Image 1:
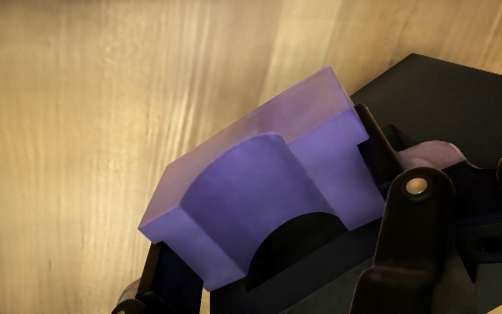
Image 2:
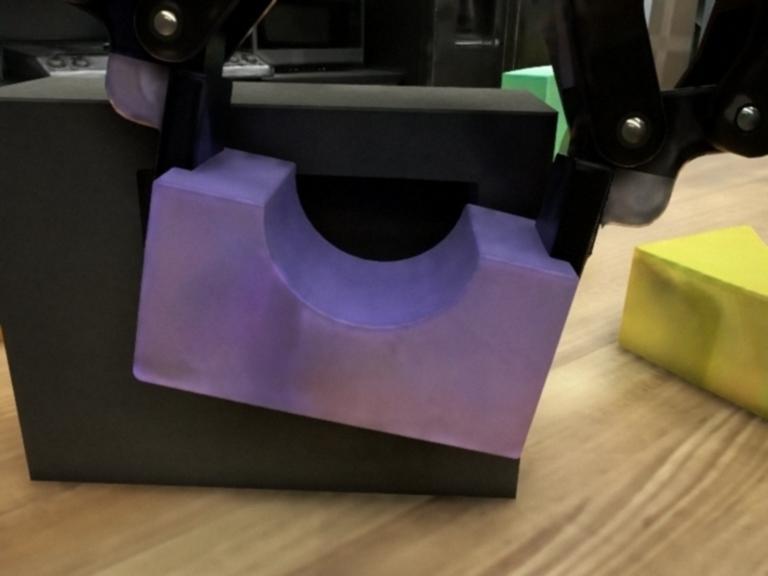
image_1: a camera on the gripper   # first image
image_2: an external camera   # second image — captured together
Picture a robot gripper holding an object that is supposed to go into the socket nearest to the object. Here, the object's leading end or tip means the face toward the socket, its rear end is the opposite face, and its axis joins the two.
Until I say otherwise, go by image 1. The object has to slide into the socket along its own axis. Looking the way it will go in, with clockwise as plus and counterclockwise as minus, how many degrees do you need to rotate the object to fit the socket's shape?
-11°
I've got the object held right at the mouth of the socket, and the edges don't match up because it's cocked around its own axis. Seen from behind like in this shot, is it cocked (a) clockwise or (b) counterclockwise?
a
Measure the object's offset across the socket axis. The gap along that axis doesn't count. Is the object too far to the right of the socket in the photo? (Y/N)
N
